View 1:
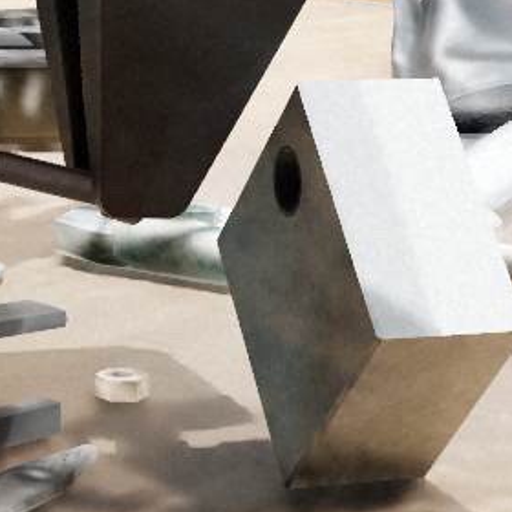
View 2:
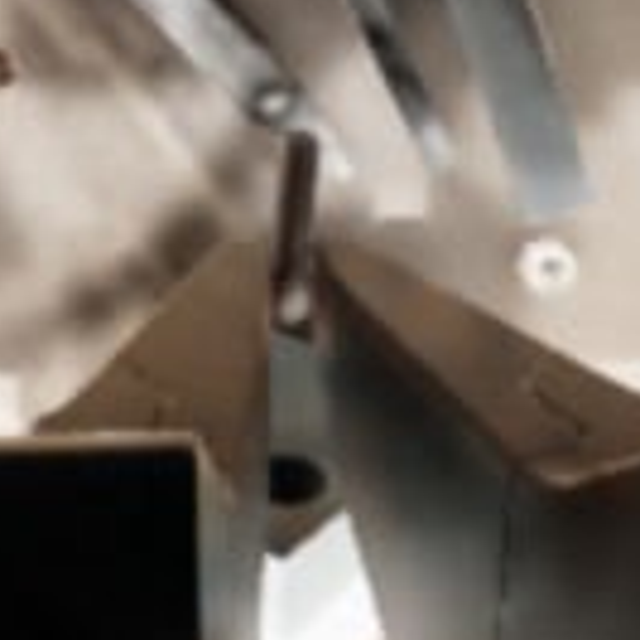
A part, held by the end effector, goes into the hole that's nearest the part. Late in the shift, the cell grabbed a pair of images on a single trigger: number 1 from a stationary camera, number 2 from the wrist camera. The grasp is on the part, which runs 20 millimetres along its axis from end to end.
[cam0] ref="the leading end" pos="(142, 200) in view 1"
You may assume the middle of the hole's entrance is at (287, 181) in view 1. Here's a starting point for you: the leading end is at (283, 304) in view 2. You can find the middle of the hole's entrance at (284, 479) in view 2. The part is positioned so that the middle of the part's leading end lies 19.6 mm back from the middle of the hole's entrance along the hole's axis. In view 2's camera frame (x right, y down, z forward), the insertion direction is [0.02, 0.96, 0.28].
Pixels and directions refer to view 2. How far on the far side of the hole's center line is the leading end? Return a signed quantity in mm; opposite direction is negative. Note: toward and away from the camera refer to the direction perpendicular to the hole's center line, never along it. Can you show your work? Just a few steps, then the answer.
View 2: leading end at (283, 304), hole at (284, 479)
View 1: leading end at (142, 200), hole at (287, 181)
Let g be the gap along the axis, d the offset away from view 2's camera, and s the offset to the right in view 2
s ≈ -0.2 mm
In view 2 it looks 17.1 mm out along the axis: 0.82 g + 0.57 d = 17.1
In view 1 it looks 1.7 mm across the axis (down is positive): 0.95 d - 0.31 s = 1.7
Solving: g = 19.7 mm, d = 1.7 mm
=> +1.7
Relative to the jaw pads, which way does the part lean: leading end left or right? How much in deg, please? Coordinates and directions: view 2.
Left, 3°
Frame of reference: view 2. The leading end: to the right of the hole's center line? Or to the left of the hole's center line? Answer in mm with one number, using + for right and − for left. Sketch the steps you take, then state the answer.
Leading end at (283, 304), hole at (284, 479)
Gap along the axis ≈ 19.6 mm
Pushed straight in, it lands at (282, 469)
Its miss has a component of 1.9 px left
Scale that way ≈ 9.27 px/mm
Offset = 1.9 / 9.27 = 0.2 mm
=> -0.2
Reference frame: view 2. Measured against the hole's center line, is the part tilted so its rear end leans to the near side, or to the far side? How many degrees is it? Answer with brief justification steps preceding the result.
If it were straight, the part would be seen about 64° from end-on
It's seen about 50° from end-on
Its rear end leans 64 - 50 = 14° to the near side, so its leading end points to the far side
=> Near side, 14°
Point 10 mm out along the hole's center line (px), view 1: (214, 184)
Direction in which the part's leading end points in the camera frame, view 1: [0.91, 0.25, 0.34]
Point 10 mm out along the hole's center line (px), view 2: (284, 396)
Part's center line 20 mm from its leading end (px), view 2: (300, 139)
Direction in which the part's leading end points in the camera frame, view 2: [-0.04, 0.86, 0.51]
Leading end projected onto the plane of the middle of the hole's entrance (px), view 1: (286, 194)
